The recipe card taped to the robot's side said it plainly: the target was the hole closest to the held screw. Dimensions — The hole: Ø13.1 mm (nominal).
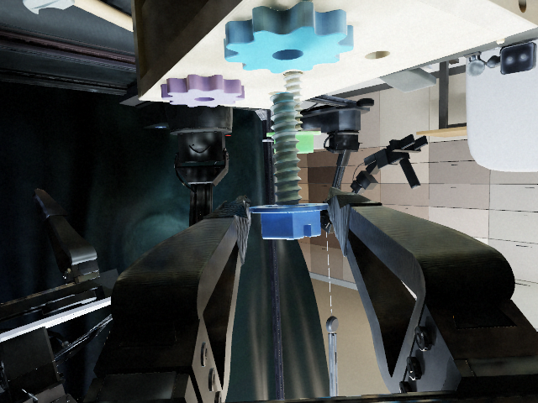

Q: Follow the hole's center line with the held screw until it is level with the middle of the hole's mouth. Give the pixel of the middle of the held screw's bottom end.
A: (280, 54)
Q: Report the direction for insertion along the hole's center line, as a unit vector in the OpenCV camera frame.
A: [-0.05, -0.99, -0.11]
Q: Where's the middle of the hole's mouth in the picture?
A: (287, 55)
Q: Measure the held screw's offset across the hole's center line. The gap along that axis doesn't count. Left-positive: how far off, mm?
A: 3 mm
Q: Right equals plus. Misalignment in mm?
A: -3 mm
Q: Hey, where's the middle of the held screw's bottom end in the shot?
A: (282, 95)
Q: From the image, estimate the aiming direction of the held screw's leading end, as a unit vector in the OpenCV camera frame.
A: [-0.05, -1.00, -0.03]
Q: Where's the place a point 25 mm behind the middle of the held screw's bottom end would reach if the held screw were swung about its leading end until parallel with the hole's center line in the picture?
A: (284, 154)
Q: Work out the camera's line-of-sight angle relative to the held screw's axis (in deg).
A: 73.5
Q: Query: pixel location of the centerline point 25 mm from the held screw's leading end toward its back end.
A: (284, 154)
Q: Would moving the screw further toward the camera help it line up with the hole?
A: No
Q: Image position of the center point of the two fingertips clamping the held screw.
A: (287, 197)
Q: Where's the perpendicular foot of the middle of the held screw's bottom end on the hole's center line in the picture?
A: (289, 95)
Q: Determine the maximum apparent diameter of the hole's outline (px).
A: 32
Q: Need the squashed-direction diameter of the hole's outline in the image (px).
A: 11
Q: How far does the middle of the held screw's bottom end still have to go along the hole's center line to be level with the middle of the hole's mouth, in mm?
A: 17 mm
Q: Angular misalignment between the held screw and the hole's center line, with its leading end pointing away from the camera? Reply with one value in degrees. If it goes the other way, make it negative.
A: 4.4
